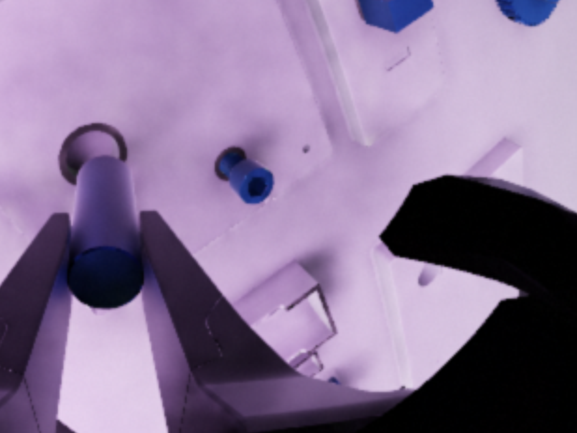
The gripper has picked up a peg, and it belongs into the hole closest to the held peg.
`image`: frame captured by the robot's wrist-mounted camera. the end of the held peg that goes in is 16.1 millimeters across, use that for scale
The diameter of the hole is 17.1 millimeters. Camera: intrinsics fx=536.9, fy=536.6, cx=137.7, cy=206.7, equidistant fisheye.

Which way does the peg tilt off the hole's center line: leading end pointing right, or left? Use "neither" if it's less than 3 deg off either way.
right

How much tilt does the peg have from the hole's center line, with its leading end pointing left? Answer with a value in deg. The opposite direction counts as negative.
-15

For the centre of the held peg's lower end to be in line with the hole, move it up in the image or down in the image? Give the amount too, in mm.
up, 1.6 mm

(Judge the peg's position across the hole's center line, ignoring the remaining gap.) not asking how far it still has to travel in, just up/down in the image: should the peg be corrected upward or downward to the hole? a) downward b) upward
b

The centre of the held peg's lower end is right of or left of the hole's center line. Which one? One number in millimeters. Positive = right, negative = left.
-0.2

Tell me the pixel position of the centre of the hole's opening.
(93, 157)

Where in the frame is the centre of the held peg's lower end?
(105, 180)

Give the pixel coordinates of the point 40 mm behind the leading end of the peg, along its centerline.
(105, 256)

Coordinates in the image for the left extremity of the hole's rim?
(66, 160)

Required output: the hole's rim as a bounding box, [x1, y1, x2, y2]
[66, 131, 119, 182]

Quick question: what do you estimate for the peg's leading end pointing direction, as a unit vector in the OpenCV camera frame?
[-0.06, -0.46, 0.89]

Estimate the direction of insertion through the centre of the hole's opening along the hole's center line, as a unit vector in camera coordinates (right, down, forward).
[-0.32, -0.46, 0.83]

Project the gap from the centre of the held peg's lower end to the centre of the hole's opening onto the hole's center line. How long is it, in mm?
14.1 mm
